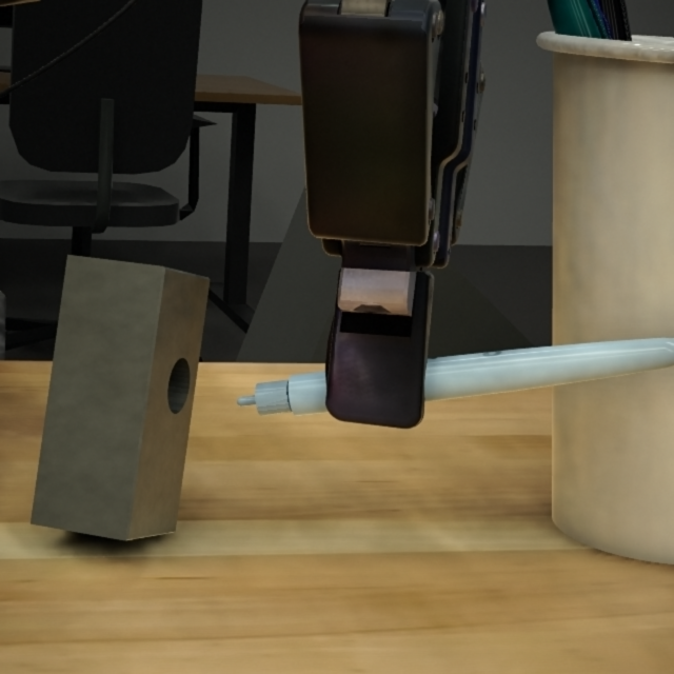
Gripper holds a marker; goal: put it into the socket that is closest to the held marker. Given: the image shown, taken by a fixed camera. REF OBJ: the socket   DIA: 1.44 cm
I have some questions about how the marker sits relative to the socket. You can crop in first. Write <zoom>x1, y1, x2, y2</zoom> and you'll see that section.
<zoom>130, 260, 390, 520</zoom>
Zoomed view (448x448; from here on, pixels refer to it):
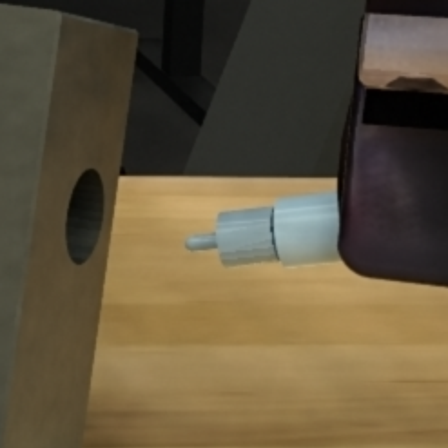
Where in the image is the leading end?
(184, 244)
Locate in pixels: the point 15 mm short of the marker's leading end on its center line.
(283, 233)
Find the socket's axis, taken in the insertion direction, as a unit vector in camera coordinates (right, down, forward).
[-0.95, -0.13, 0.28]
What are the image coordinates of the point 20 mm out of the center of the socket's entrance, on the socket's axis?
(211, 234)
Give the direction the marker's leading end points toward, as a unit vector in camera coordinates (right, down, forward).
[-0.97, 0.12, 0.20]
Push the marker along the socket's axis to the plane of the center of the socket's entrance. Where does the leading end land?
(83, 229)
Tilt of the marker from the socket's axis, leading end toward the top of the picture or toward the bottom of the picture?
Down
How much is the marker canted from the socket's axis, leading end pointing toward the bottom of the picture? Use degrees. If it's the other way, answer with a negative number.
14
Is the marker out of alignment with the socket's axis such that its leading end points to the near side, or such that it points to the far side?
Near side
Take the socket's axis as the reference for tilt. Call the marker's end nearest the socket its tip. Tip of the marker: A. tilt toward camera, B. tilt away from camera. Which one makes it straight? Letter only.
B
